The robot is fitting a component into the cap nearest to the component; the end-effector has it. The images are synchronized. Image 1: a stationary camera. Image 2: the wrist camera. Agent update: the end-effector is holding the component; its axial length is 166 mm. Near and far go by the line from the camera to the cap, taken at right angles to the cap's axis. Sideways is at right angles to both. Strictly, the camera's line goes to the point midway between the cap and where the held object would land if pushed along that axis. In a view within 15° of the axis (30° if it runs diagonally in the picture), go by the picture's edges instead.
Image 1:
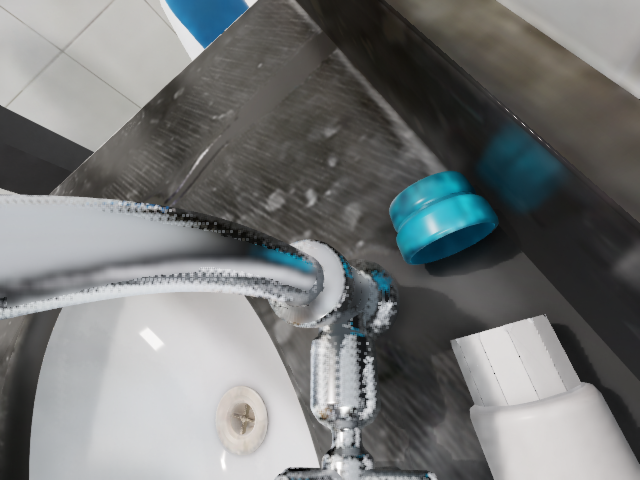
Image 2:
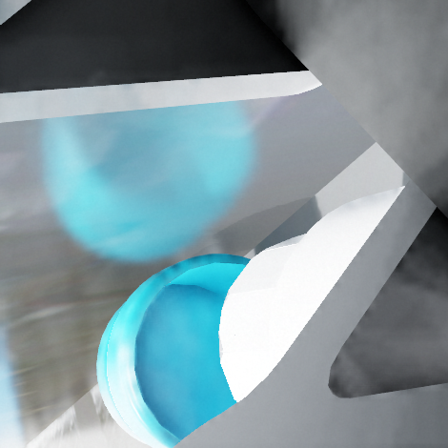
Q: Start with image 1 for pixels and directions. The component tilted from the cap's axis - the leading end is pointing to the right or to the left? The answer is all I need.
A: Right
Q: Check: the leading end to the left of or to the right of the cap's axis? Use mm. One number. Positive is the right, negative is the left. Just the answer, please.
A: +0.2
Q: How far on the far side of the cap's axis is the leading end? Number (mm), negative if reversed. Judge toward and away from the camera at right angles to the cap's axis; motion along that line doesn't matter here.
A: +0.3
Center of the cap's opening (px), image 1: (451, 244)
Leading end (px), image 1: (495, 327)
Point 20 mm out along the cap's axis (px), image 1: (475, 290)
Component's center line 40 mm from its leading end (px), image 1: (552, 451)
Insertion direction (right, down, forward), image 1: [-0.30, -0.87, 0.39]
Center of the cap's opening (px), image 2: (227, 354)
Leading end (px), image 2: (313, 336)
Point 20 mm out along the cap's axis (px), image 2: (273, 345)
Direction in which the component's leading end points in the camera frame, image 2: [-0.60, 0.15, 0.79]
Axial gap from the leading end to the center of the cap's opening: 34.7 mm
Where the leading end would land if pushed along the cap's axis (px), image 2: (228, 353)
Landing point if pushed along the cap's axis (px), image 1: (451, 244)
